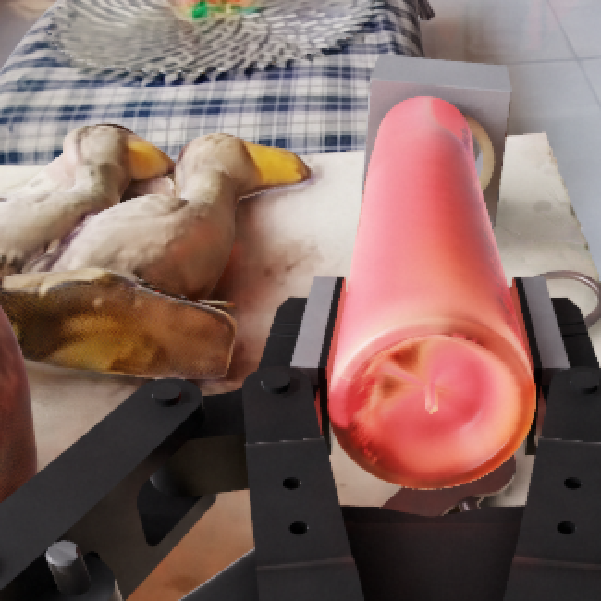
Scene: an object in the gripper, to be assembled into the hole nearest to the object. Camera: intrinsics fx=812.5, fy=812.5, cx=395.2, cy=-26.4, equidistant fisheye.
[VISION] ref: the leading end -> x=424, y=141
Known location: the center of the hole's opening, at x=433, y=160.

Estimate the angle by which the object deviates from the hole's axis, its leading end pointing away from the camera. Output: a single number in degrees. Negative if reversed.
6

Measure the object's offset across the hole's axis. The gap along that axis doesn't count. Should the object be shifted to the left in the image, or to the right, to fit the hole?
It should be shifted to the right.

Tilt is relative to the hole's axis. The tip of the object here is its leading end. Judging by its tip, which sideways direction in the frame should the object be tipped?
Right

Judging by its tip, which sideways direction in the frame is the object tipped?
Left

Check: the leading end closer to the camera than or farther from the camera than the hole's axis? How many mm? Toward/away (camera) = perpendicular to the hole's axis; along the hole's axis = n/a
closer, 9.8 mm

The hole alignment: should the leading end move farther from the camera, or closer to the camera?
farther

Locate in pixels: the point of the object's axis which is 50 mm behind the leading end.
x=426, y=178

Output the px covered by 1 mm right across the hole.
2.5

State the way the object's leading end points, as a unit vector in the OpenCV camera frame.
[0.02, -0.05, 1.00]

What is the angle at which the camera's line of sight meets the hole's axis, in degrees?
22°

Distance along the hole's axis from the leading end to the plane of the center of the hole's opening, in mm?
4.4 mm

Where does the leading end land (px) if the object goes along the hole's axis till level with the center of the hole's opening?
x=425, y=137
